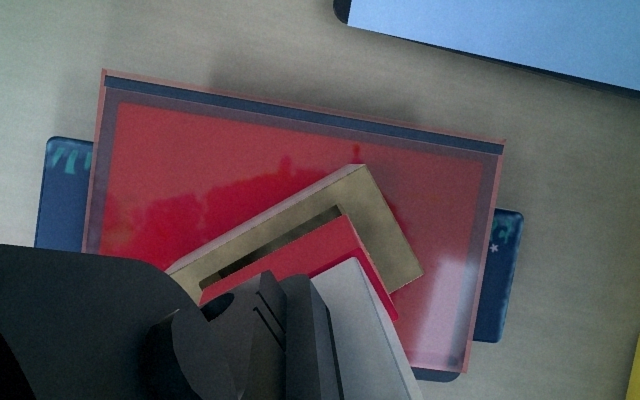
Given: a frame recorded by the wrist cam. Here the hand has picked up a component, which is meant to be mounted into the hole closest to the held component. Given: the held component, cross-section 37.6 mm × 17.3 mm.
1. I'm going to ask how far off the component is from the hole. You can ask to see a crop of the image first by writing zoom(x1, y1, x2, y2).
zoom(100, 50, 450, 400)
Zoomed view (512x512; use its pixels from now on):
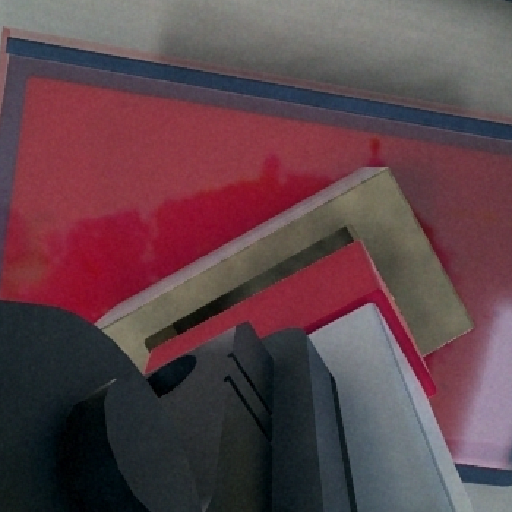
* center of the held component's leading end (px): (280, 337)
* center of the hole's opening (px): (275, 330)
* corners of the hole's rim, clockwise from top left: (142, 340), (351, 222), (406, 321), (200, 438)
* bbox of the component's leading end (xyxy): [149, 237, 408, 431]
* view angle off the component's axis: 26 degrees
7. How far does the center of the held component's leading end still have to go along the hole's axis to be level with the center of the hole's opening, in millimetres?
Can't tell exactly when looking along the axis: probably 3 to 15 mm. A look from the side would settle it.
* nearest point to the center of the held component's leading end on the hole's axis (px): (275, 337)
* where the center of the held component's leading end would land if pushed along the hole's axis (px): (279, 331)
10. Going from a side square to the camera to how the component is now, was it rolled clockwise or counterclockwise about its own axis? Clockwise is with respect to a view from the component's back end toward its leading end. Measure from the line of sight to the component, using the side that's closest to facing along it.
counterclockwise
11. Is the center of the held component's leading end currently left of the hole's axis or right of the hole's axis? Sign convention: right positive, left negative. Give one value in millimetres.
0.7
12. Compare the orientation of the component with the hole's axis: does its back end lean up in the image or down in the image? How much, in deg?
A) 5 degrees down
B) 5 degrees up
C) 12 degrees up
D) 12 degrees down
D
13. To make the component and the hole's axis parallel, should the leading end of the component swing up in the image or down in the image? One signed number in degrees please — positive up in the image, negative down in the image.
-12
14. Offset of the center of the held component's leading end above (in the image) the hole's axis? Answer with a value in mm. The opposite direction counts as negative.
-0.1
